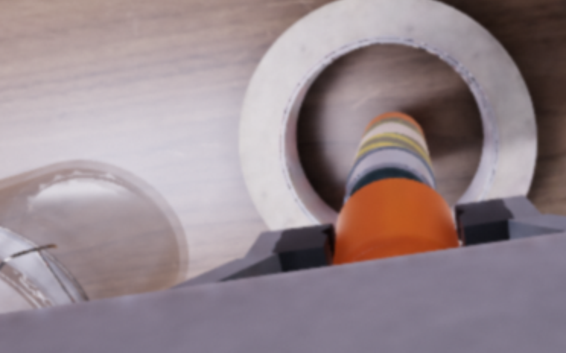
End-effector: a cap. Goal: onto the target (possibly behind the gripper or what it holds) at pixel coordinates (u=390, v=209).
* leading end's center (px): (395, 230)
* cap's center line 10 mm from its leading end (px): (397, 255)
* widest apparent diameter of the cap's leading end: 118 px
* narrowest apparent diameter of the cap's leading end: 100 px
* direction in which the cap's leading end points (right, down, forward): [-0.08, -0.49, 0.87]
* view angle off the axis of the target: 16.8 degrees
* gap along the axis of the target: 19 mm
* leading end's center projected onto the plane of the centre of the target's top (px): (396, 207)
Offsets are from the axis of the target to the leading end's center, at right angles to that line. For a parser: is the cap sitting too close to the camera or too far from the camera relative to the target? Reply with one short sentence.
It is too close to the camera.
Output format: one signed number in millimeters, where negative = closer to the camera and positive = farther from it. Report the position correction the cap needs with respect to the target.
1
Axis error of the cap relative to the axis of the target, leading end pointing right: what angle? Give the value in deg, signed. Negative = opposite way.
-3.0
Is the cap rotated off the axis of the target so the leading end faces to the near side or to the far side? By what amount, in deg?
near side, 12.0 degrees
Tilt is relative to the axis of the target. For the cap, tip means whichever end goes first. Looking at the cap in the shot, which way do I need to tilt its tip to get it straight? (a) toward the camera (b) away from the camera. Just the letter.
b
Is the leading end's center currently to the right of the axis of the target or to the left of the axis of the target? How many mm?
right, 1 mm
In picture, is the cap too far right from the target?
Yes
